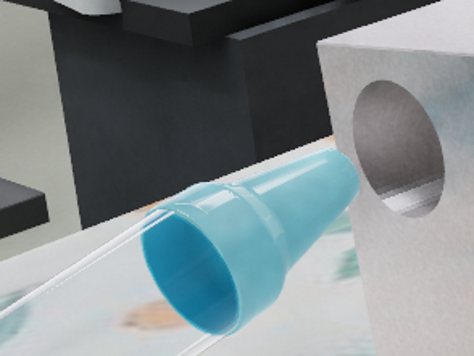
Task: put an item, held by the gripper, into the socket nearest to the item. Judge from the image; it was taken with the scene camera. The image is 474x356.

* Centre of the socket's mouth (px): (397, 149)
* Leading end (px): (341, 171)
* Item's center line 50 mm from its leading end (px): (174, 283)
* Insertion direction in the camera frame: [0.81, -0.26, 0.53]
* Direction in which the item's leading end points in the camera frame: [0.72, -0.44, 0.54]

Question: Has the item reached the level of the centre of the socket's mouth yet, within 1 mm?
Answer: No
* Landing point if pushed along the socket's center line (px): (389, 153)

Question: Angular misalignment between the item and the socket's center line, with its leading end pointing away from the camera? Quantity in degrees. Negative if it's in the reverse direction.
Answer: 1

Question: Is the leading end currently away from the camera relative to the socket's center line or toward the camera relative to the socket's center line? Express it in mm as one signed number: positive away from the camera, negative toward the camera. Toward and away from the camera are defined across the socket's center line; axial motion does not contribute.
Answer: 4

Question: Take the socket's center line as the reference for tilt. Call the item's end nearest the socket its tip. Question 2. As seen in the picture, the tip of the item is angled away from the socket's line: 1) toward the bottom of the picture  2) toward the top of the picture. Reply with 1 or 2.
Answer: 2

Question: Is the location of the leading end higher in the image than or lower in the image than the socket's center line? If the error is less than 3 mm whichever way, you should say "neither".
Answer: neither
